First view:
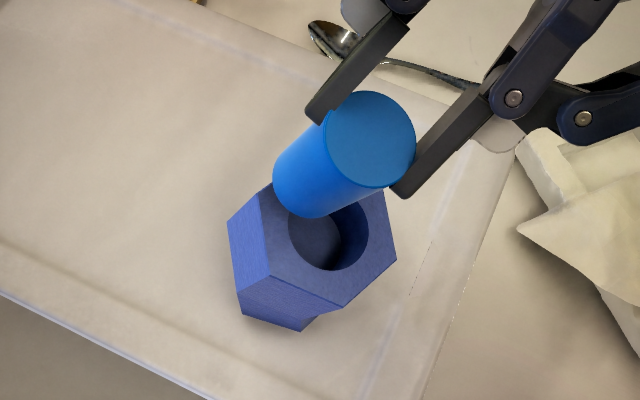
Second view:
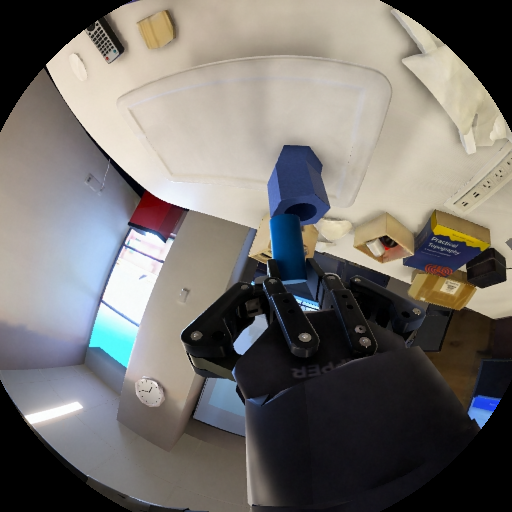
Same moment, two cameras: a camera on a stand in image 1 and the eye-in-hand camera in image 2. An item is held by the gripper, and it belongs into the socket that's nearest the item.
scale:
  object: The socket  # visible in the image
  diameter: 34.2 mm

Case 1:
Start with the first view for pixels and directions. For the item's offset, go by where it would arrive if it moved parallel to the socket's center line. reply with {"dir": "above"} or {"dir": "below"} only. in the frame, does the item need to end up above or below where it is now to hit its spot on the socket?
{"dir": "below"}
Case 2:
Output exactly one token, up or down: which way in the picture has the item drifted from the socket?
up
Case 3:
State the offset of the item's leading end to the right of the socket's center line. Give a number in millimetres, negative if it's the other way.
-12.5
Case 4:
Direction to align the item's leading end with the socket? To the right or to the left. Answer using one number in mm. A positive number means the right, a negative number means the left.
12.5
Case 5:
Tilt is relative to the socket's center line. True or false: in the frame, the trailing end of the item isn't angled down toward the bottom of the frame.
False
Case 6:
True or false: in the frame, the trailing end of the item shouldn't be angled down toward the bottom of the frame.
True
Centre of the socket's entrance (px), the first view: (329, 227)
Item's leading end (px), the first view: (309, 179)
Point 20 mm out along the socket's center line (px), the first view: (350, 214)
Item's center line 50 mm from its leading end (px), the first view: (359, 146)
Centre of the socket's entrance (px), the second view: (300, 213)
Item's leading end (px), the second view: (284, 220)
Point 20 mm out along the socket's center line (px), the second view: (303, 230)
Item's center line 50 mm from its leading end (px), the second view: (289, 272)
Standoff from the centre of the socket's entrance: 11.3 mm
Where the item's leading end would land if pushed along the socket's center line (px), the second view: (283, 210)
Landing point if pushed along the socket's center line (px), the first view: (299, 188)
